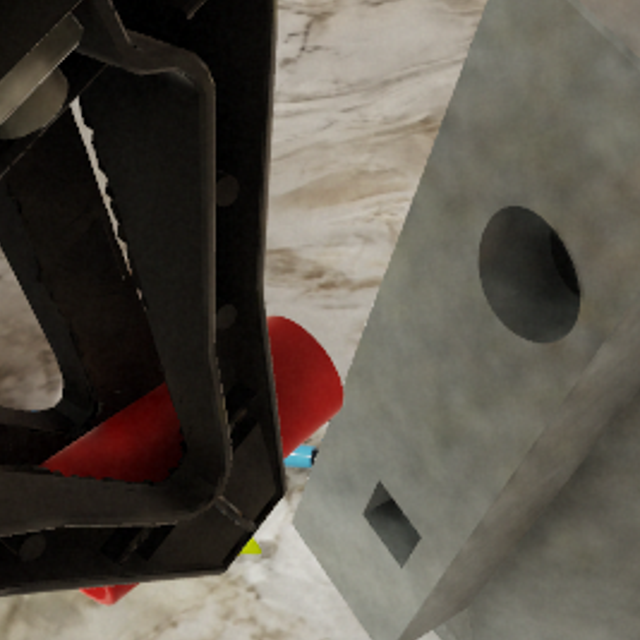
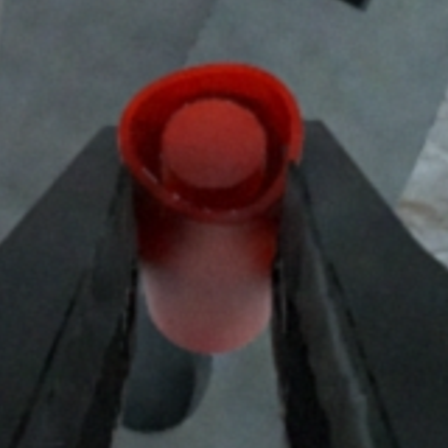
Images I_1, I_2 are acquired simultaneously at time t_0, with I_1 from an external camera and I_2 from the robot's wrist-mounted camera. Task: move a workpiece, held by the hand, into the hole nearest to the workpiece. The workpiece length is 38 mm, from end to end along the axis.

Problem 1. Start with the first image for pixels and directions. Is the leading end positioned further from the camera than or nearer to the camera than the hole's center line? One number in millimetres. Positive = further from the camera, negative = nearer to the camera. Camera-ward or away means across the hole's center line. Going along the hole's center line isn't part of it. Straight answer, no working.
3.5

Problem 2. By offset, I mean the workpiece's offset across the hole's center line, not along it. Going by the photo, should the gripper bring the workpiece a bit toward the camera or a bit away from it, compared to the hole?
A bit toward the camera, 3.5 mm.

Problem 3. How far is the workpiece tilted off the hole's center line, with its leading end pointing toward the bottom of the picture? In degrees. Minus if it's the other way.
-13

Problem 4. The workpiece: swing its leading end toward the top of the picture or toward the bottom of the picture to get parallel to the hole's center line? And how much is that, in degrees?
13 degrees down

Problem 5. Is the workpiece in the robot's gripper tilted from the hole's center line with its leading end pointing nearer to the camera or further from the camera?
further
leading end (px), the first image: [300, 366]
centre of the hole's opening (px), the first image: [526, 277]
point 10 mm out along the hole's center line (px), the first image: [476, 298]
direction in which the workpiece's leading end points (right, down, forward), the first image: [0.64, -0.55, 0.54]
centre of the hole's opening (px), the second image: [145, 361]
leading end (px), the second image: [210, 293]
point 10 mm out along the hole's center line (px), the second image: [153, 349]
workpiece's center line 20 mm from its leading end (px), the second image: [212, 220]
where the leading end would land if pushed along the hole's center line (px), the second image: [166, 352]
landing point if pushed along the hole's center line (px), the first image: [510, 279]

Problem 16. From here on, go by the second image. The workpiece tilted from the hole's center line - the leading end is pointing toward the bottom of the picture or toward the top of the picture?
down

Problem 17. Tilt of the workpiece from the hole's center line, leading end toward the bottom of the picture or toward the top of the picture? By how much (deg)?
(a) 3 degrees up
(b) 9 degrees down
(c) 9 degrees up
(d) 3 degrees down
b
